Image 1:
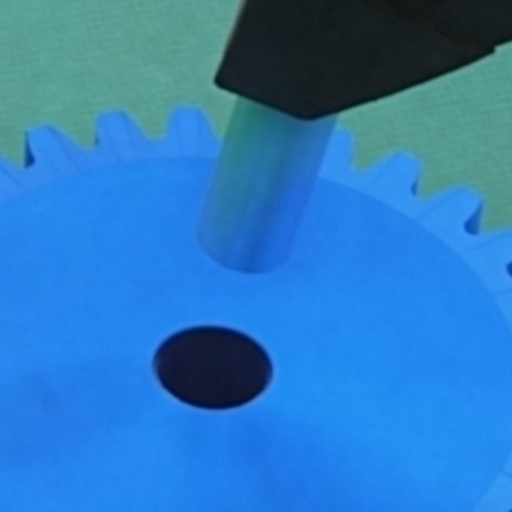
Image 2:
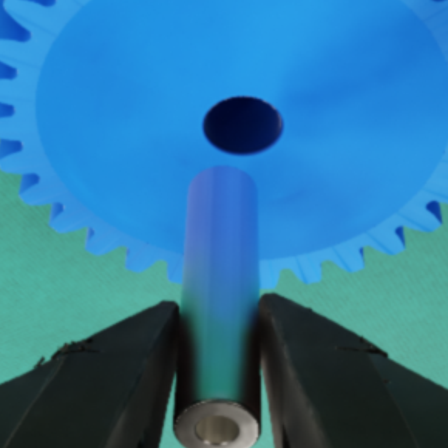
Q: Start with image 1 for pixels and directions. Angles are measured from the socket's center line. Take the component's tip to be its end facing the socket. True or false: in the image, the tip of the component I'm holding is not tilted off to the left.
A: False
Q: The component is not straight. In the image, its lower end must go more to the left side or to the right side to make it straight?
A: right
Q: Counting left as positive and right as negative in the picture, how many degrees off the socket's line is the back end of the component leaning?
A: -9.1°
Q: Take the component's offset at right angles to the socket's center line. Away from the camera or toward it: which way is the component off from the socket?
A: away
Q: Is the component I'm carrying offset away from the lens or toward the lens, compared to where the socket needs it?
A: It's offset away from the lens.
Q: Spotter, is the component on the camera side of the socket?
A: No
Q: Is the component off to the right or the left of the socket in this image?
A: The right
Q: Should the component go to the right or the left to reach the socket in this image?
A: The left
